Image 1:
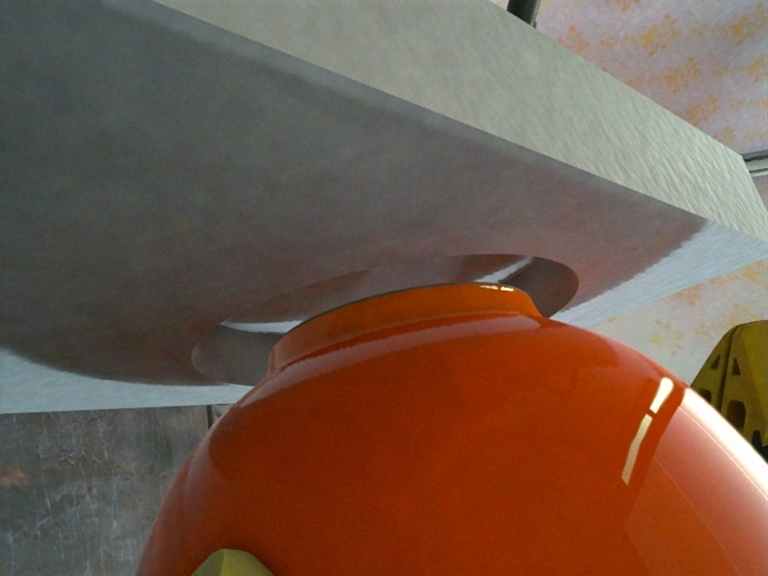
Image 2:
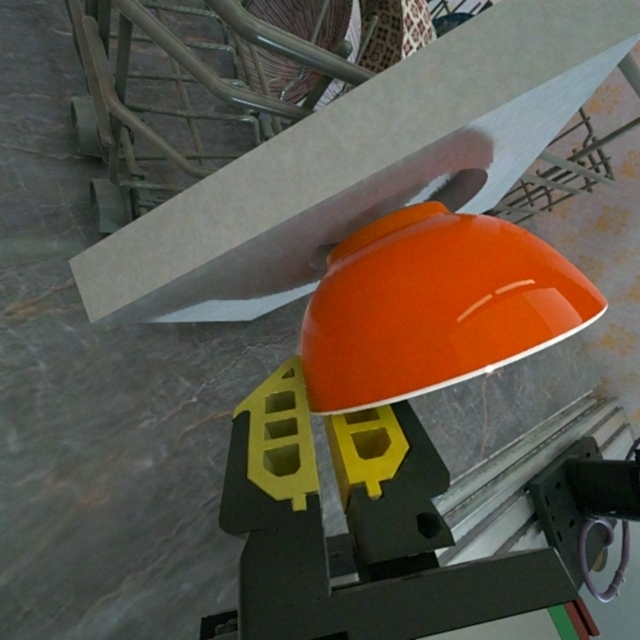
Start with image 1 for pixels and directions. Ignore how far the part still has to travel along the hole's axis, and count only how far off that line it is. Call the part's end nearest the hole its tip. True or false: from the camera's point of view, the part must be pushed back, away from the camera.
True
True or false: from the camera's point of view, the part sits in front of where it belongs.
True
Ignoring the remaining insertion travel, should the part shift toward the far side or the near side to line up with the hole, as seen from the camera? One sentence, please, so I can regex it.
It should shift toward the far side.
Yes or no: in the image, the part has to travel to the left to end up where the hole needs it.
Yes
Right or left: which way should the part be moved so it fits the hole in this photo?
left
